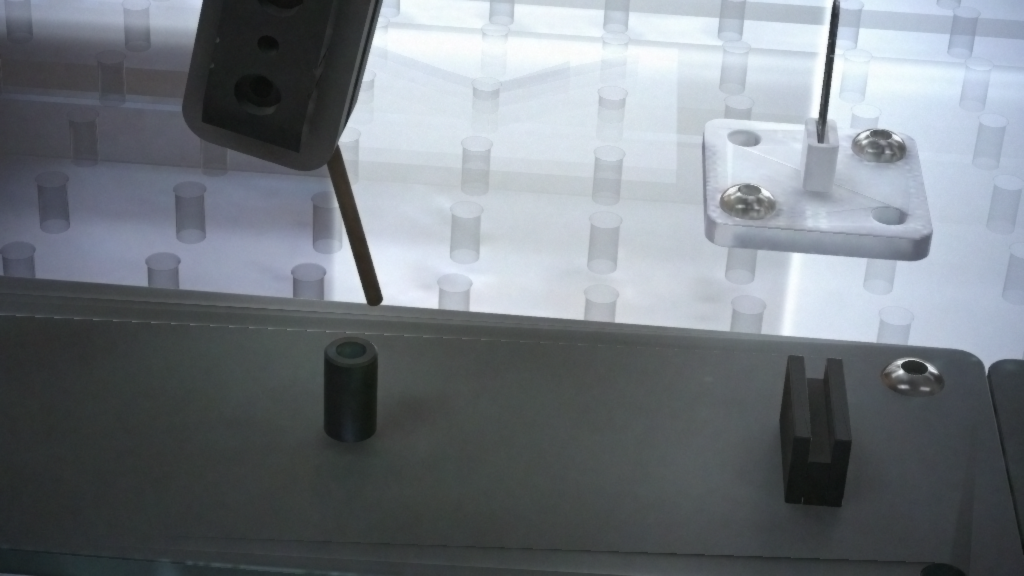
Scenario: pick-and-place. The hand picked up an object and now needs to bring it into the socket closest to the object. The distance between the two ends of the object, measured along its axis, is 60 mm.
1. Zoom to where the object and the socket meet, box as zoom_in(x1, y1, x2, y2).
zoom_in(240, 130, 500, 390)
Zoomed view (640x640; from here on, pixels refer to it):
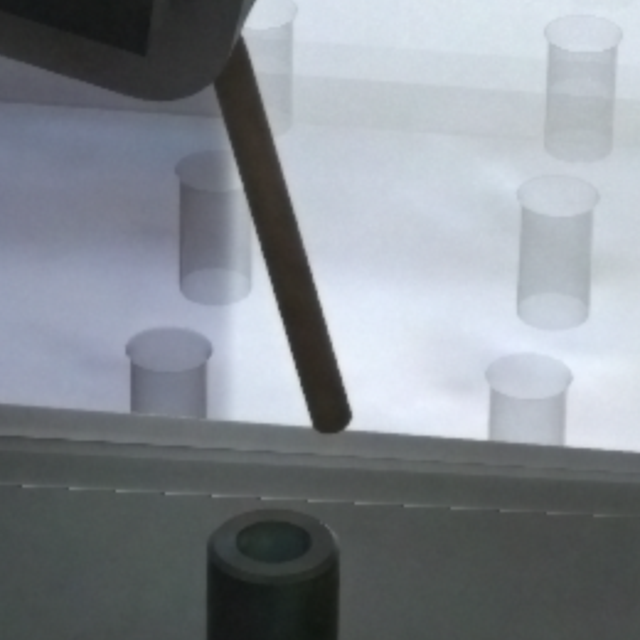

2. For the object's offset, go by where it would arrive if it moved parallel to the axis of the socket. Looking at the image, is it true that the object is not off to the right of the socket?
No

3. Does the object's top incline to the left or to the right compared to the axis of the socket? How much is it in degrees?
15° left
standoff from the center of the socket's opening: 4.2 mm
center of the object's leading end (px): x=333, y=424
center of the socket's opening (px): x=273, y=541
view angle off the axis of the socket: 56°
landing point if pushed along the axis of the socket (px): x=332, y=482
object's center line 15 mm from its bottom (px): x=273, y=215
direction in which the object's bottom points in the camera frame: [0.21, 0.83, 0.53]
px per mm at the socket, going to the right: 16.8

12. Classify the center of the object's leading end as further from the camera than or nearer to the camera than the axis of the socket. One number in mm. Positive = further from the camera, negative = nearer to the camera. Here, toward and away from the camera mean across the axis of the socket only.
6.6

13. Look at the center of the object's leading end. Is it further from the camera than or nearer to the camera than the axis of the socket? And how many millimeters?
6.6 mm further
